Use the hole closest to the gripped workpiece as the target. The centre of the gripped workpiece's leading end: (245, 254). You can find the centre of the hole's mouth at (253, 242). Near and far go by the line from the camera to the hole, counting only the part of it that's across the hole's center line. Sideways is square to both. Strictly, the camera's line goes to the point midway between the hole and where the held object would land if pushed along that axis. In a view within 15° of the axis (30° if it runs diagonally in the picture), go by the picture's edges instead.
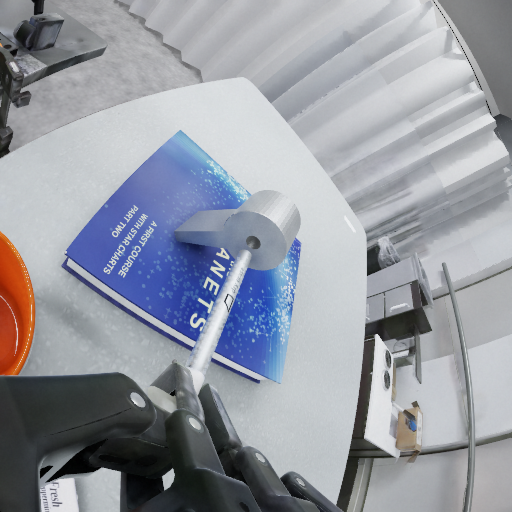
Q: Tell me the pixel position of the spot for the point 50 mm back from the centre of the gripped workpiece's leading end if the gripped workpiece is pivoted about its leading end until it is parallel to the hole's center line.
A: (210, 302)
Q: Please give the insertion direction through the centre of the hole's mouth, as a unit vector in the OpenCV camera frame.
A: [0.37, -0.55, 0.75]
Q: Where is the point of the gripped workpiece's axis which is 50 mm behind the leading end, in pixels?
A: (224, 302)
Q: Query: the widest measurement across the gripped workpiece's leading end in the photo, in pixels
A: 14 px
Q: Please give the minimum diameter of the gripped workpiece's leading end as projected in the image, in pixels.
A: 11 px
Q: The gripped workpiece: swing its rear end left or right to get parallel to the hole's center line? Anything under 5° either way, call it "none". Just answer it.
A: Left
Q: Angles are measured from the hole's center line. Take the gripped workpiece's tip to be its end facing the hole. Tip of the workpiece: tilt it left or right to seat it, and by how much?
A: Right by 7°
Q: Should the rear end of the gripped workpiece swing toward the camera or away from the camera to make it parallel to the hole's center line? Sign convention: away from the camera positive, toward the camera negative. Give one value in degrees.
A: +8
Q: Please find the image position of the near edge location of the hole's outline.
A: (256, 237)
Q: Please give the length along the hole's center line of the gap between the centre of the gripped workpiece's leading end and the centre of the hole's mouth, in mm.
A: 15.6 mm
